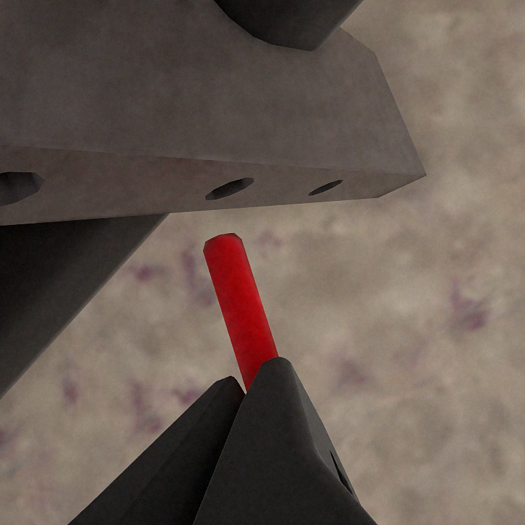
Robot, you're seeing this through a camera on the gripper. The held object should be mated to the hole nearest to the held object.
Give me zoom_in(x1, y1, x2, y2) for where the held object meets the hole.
zoom_in(10, 110, 310, 410)
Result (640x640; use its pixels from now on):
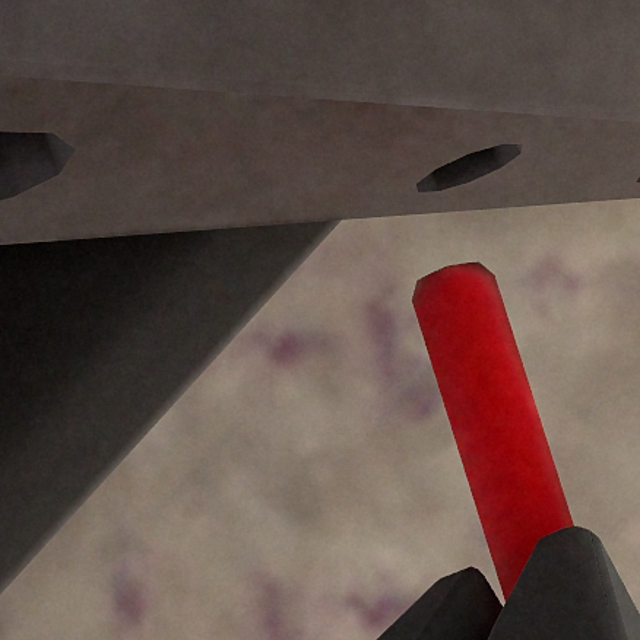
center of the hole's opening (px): (469, 168)
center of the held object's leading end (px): (446, 266)
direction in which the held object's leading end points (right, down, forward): [-0.30, -0.95, 0.07]
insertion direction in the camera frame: [-0.37, -0.93, 0.07]
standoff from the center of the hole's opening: 7.9 mm
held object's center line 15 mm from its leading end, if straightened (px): (524, 465)
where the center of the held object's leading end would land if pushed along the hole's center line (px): (405, 162)

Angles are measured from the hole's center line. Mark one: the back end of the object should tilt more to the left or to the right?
right

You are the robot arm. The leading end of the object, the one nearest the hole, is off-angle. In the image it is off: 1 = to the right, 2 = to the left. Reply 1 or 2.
1

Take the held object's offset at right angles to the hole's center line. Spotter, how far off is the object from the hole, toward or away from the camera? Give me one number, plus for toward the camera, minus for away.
+8.9 mm

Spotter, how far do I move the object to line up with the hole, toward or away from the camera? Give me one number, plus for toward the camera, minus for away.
-8.9 mm

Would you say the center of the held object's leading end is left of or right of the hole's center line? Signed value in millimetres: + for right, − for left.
-4.3
